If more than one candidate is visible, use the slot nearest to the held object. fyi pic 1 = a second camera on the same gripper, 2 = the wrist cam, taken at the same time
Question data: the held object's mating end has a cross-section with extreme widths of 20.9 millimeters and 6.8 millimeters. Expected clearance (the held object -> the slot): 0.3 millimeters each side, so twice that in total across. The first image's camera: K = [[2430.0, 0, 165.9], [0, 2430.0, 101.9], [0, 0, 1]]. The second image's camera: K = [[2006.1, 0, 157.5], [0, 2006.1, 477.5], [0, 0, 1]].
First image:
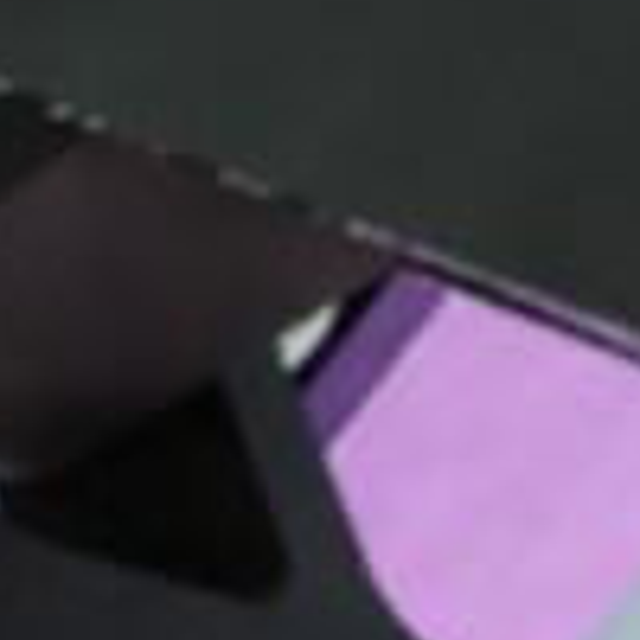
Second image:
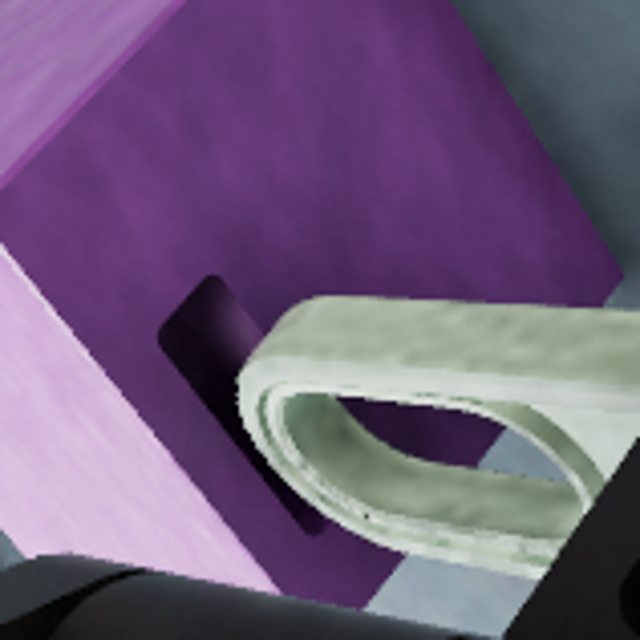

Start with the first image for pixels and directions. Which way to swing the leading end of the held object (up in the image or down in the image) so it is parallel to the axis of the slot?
Up
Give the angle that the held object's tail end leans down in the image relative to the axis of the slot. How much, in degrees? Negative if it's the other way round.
-8
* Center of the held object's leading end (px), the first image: (288, 326)
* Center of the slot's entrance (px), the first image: (299, 331)
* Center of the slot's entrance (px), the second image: (264, 408)
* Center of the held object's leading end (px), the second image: (276, 415)
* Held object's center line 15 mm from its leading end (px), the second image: (428, 435)
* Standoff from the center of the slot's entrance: 1.4 mm
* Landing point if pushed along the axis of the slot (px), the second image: (265, 414)
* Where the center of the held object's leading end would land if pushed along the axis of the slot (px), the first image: (303, 329)
